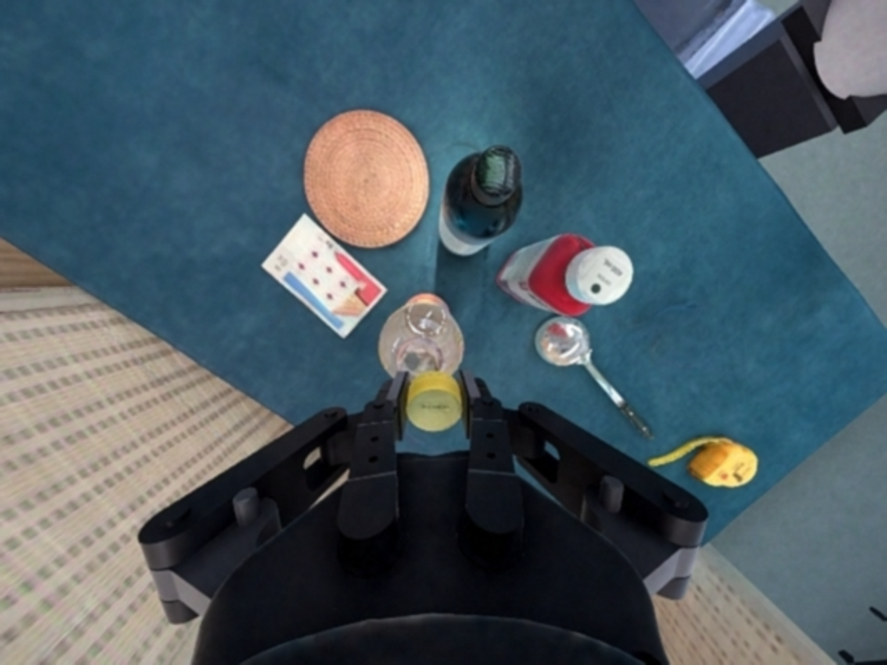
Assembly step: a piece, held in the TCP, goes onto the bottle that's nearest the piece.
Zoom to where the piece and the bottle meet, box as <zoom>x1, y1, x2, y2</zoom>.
<zoom>370, 320, 510, 460</zoom>
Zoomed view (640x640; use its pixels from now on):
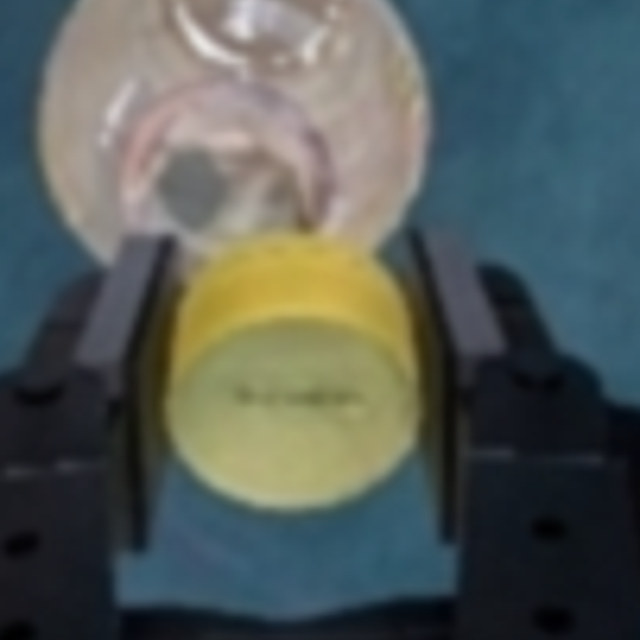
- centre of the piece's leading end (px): [293, 327]
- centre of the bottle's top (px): [219, 220]
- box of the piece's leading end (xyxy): [178, 230, 408, 416]
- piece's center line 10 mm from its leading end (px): [293, 378]
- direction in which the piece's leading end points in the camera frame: [-0.04, -0.43, 0.90]
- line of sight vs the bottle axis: 20 deg
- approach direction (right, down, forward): [-0.04, -0.20, 0.98]
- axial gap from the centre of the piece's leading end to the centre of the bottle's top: 5.3 mm
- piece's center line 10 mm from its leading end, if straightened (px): [293, 362]
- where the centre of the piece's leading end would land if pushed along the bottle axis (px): [293, 310]
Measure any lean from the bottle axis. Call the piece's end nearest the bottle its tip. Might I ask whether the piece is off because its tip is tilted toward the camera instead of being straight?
Yes
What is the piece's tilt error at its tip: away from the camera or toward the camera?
The tip is off by 13° toward the camera.
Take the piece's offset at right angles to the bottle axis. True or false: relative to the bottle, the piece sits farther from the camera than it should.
True
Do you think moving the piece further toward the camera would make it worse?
No
